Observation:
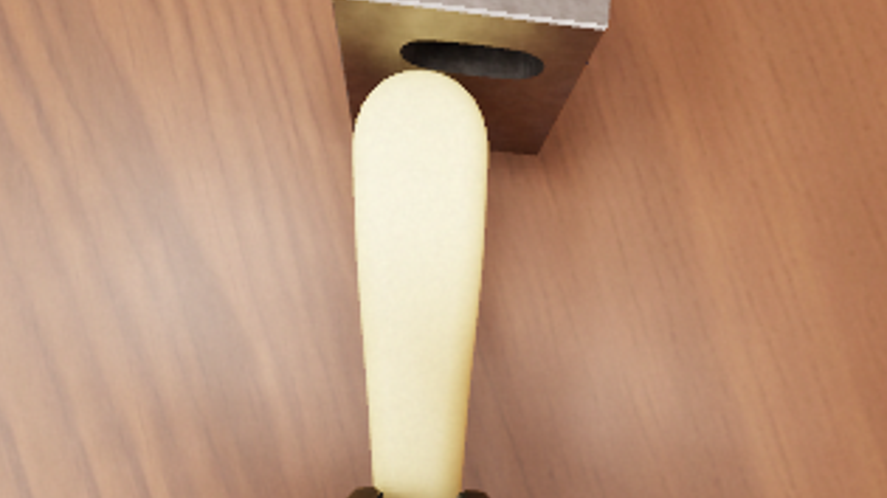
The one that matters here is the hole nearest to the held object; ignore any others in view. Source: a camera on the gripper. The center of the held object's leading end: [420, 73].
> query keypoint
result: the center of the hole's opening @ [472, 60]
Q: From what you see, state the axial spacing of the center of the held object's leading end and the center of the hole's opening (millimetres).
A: 0.2
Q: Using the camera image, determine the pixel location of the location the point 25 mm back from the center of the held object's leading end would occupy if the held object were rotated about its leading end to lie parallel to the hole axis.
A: [406, 216]
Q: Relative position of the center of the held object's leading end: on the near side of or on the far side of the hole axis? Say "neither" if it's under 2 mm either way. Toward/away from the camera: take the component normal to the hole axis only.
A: Far side
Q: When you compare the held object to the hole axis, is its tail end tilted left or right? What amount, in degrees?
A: 5° right
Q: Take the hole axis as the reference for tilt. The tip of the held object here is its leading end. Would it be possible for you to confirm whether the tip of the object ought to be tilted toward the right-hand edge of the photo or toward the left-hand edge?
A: It ought to be tilted toward the right-hand edge.
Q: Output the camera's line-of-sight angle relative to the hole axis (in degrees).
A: 60
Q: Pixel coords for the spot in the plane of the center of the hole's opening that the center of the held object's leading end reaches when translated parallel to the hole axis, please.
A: [420, 73]
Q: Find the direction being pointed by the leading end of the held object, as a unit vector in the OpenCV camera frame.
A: [0.00, -0.99, 0.12]
